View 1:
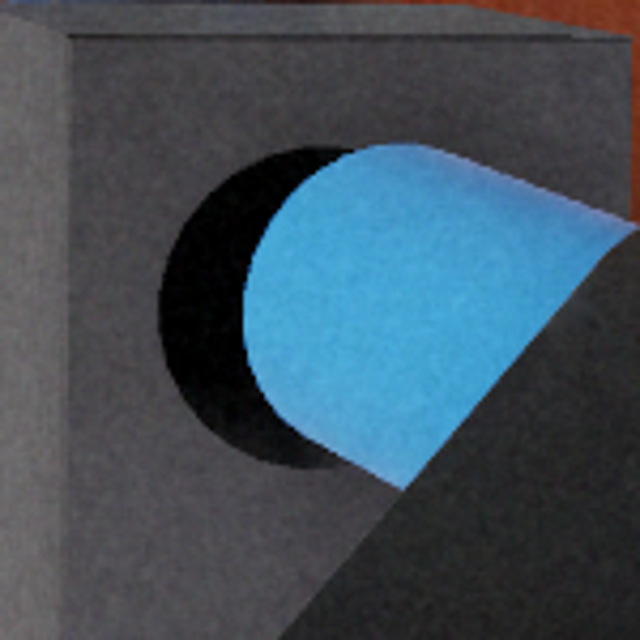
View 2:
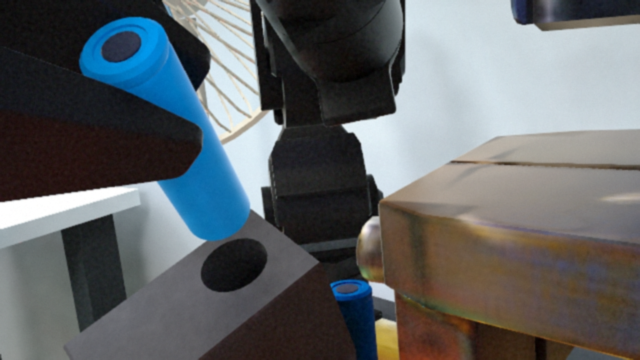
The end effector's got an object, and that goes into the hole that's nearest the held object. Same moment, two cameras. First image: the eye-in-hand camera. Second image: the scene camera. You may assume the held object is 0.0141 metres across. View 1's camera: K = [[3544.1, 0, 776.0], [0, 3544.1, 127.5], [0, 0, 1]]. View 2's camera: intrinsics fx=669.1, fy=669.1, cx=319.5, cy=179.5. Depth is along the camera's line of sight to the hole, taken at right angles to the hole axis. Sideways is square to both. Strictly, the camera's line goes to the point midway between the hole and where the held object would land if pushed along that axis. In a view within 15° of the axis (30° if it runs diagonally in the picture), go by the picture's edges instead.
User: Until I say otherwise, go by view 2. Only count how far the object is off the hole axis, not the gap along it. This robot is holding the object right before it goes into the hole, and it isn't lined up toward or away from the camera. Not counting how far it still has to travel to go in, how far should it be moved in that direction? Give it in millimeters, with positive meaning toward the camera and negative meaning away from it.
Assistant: +1 mm
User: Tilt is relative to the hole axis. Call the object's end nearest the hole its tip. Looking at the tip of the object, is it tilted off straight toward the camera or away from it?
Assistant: Away
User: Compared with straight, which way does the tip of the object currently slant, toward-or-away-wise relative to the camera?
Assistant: Away from the camera
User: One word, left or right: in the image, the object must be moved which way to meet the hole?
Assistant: left
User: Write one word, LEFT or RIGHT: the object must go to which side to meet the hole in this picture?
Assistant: LEFT
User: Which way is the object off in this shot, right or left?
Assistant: It's off to the right.
